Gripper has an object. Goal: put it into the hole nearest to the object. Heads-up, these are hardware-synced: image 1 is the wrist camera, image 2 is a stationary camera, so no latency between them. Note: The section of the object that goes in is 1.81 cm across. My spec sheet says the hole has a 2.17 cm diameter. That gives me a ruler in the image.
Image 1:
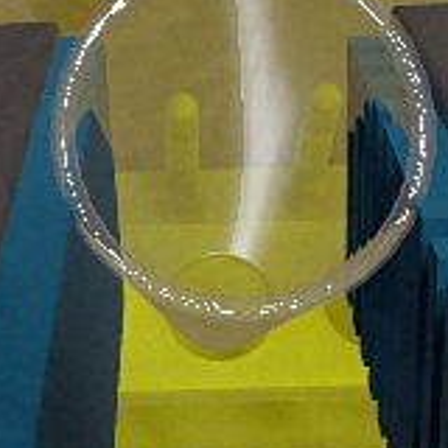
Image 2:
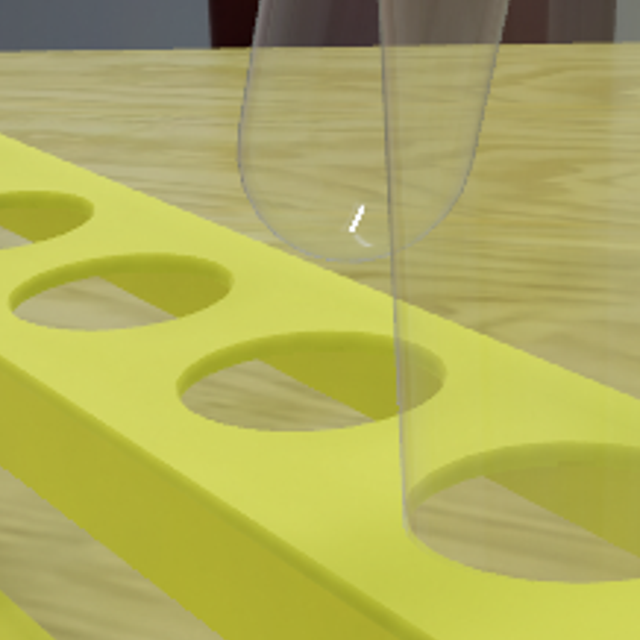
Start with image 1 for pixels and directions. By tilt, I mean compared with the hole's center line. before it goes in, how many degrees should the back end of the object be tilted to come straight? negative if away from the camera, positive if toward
-13.8°
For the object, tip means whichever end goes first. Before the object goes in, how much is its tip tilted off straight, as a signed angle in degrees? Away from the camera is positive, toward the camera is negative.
+13.8°
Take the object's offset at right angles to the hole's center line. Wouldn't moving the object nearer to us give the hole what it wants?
No
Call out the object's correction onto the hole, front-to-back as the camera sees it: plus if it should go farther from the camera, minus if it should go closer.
+2.2 mm
